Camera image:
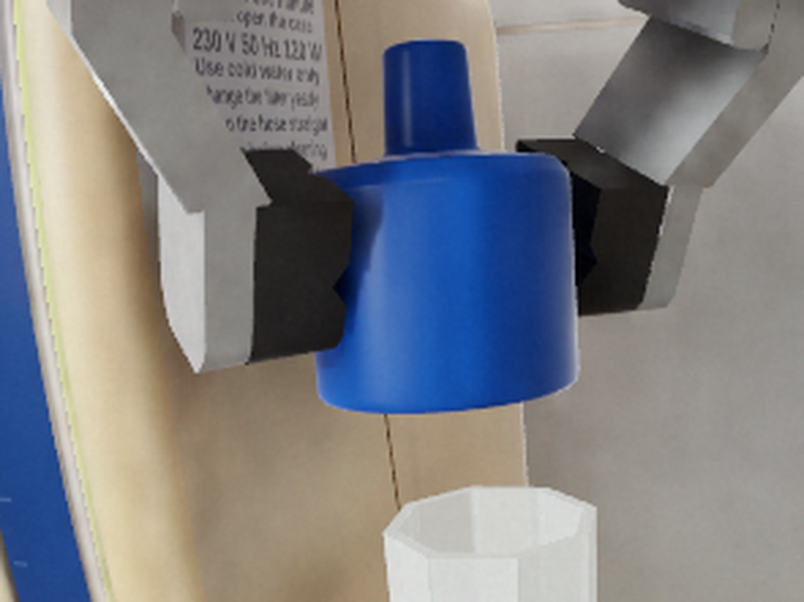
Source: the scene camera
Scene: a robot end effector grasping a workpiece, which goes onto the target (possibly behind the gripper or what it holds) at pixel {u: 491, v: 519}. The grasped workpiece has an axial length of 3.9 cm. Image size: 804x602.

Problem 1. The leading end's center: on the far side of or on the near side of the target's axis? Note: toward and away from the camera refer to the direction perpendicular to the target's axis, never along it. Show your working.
Leading end at (448, 386), target at (491, 519)
Gap along the axis ≈ 13.7 mm
Pushed straight on, it lands at (456, 501)
Its miss has a component of 20.0 px to the far side
Scale that way ≈ 3.0 px/mm
Offset = 20.0 / 3.0 = 6.7 mm
Answer: Far side

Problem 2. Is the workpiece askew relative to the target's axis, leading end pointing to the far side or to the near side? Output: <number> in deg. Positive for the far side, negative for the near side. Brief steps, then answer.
If it were straight, the workpiece would be seen about 78° from end-on
It's seen about 79° from end-on
Its tail end leans 79 - 78 = 1° to the far side, so its leading end points to the near side
Answer: -1

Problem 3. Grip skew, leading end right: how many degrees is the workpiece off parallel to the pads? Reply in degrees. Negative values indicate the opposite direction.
1

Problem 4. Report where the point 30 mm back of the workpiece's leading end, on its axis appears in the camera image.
(428, 116)

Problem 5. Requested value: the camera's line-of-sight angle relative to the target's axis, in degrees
70°

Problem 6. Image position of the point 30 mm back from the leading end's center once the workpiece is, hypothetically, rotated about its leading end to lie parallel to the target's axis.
(431, 116)
